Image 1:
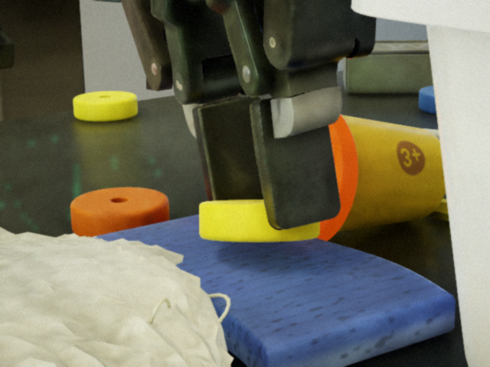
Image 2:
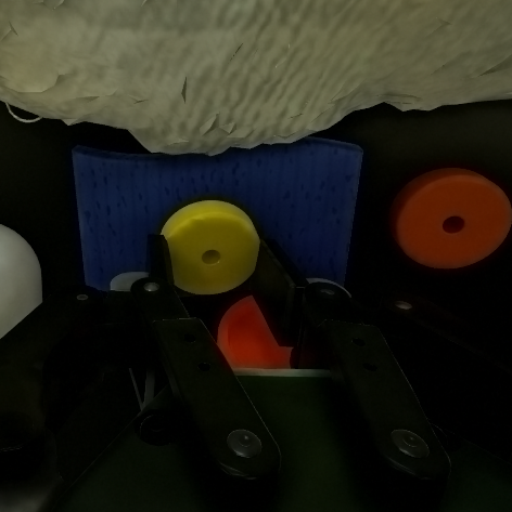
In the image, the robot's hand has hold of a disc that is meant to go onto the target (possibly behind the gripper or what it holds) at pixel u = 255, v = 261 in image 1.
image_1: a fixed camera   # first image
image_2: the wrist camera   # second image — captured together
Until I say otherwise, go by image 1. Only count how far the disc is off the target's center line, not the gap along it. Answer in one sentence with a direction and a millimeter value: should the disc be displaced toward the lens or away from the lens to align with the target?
It should be displaced 0.9 mm toward the lens.
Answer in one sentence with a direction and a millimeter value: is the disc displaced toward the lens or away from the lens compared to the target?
It is displaced 0.9 mm away from the lens.
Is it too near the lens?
No
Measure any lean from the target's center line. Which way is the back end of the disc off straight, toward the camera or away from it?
Away from the camera, by 15°.
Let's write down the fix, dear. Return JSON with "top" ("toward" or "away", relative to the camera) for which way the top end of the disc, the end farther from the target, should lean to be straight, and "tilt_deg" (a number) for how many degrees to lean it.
{"top": "toward", "tilt_deg": 15}
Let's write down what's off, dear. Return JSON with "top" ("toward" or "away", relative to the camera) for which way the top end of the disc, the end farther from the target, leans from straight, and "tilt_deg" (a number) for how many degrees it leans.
{"top": "away", "tilt_deg": 15}
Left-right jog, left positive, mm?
1.3 mm
